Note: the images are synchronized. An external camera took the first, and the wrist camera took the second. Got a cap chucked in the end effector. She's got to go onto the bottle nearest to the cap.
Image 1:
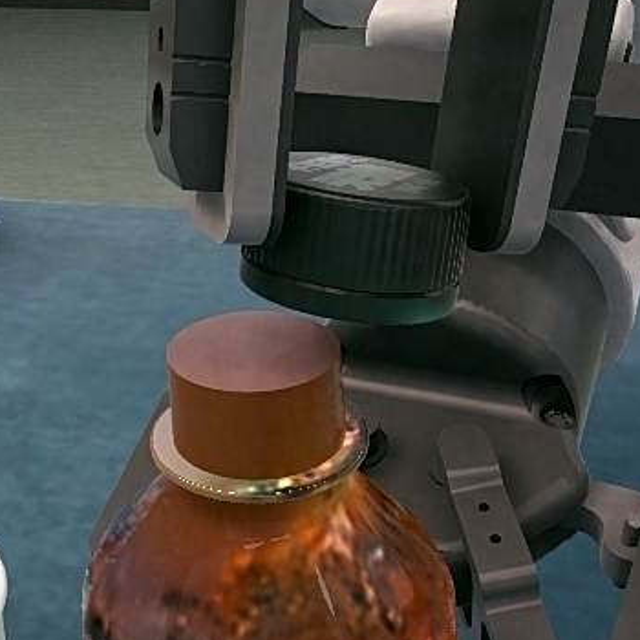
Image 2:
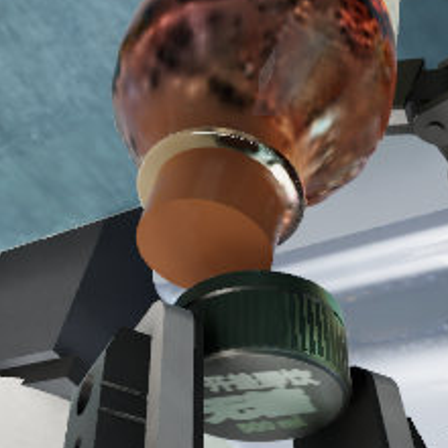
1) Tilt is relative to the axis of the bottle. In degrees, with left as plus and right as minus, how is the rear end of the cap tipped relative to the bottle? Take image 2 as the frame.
-10°
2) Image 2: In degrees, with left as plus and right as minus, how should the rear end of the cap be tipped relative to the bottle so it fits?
+10°
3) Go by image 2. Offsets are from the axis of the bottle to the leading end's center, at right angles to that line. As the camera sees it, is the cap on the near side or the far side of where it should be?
the far side
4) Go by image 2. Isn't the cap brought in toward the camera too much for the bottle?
No
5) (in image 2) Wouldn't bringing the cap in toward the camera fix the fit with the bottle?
Yes
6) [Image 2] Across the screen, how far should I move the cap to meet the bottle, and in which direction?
12 mm to the left
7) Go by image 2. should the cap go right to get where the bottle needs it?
no
